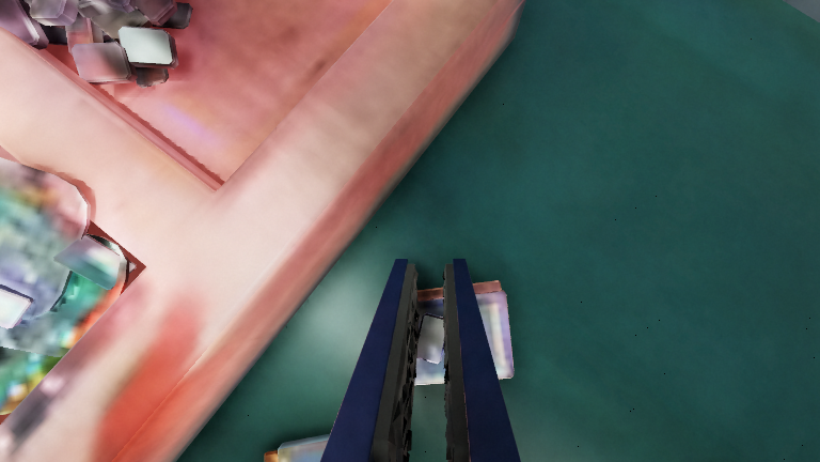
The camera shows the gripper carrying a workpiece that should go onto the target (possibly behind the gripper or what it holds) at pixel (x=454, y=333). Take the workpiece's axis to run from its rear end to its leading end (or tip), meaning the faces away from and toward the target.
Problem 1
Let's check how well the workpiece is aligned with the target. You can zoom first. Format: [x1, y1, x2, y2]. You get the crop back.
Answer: [270, 132, 600, 462]
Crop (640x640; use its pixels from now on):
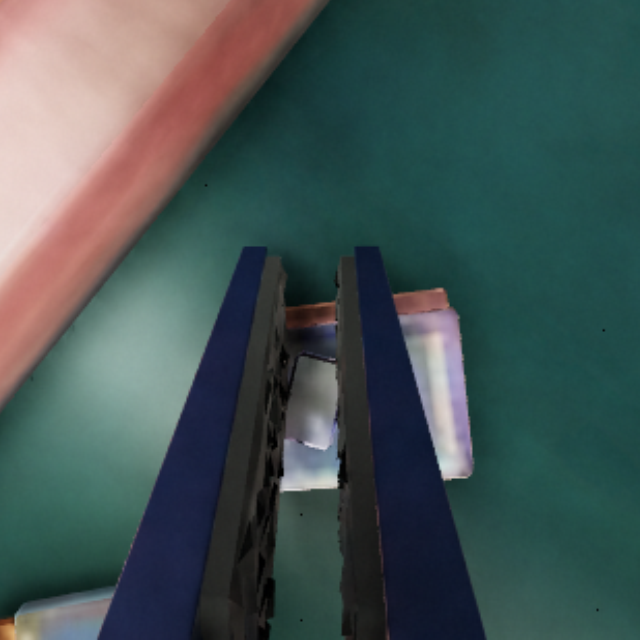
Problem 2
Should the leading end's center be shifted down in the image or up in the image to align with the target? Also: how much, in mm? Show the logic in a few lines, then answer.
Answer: Leading end at (313, 397), target at (357, 391)
Gap along the axis ≈ 3.6 mm
Pushed straight on, it lands at (311, 394)
Its miss has a component of 2.3 px down in the image
Scale that way ≈ 6.2 px/mm
Offset = 2.3 / 6.2 = 0.4 mm
Final answer: 0.4 mm up
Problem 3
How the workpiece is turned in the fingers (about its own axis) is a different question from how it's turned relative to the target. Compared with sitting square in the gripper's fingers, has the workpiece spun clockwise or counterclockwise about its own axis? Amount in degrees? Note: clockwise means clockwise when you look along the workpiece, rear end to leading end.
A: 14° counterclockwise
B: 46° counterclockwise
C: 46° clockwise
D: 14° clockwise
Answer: D
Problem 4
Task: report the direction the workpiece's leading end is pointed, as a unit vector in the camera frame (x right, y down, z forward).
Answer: [0.10, 0.17, 0.98]
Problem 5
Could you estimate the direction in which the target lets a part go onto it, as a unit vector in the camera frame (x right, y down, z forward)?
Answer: [-0.03, 0.19, 0.98]
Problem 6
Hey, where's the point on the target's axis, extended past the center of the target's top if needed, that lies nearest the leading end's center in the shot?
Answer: (361, 395)
